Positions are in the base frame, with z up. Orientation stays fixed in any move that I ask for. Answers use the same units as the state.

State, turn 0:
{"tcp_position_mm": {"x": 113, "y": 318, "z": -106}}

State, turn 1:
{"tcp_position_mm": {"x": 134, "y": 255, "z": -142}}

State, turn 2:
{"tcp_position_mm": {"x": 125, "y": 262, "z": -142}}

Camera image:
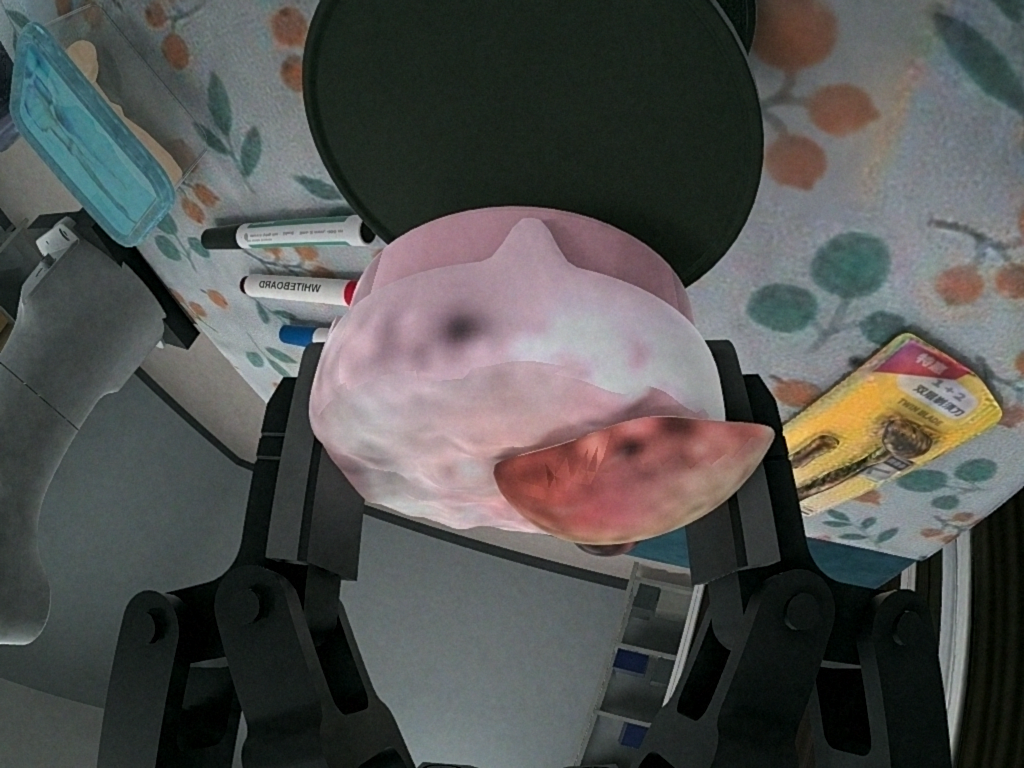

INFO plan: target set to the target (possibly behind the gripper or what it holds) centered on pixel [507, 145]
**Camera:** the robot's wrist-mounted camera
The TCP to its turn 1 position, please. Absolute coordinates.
{"x": 134, "y": 255, "z": -142}
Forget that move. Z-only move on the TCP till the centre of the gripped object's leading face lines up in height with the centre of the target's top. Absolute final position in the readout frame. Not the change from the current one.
{"x": 125, "y": 262, "z": -159}
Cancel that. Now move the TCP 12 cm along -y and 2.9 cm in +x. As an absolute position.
{"x": 154, "y": 142, "z": -142}
